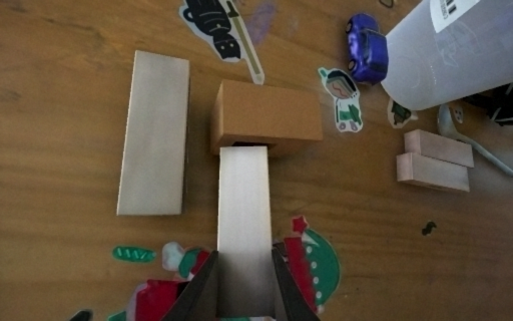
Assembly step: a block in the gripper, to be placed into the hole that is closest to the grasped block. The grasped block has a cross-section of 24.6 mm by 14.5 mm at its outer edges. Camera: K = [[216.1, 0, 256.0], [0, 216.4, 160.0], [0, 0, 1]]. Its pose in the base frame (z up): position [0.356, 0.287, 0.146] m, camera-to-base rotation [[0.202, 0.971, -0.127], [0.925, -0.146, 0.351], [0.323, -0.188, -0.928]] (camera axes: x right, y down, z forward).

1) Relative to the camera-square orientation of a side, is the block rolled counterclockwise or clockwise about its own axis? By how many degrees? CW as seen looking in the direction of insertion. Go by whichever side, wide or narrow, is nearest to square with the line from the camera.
1 degree counterclockwise
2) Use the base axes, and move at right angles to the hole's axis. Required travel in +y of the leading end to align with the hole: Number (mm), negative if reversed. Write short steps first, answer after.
Move right ≈ 5.5 mm, along [0.17, 0.94, 0.30]
Move away from the camera ≈ 8.9 mm, along [0.05, 0.29, -0.95]
y: 5.5 × 0.94 + 8.9 × 0.29 = 7.8 mm
Final answer: +7.8
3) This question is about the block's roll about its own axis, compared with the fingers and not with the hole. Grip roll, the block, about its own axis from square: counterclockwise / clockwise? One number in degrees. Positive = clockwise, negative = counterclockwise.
+1
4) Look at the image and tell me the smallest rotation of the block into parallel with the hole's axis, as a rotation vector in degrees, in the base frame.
[1, 8, 3]
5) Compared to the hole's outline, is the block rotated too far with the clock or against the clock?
against
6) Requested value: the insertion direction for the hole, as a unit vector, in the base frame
[-0.98, 0.18, 0.00]
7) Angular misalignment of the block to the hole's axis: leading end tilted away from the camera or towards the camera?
Away
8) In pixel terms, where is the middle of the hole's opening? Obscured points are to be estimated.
(253, 146)
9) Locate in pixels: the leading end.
(244, 151)
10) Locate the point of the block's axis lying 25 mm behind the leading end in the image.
(244, 196)
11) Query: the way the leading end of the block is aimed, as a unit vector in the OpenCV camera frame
[-0.03, -0.94, 0.34]
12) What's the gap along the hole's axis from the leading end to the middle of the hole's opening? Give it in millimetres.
5.0 mm
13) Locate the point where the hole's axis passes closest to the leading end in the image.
(253, 154)
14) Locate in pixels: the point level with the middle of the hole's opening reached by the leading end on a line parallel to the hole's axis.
(243, 142)
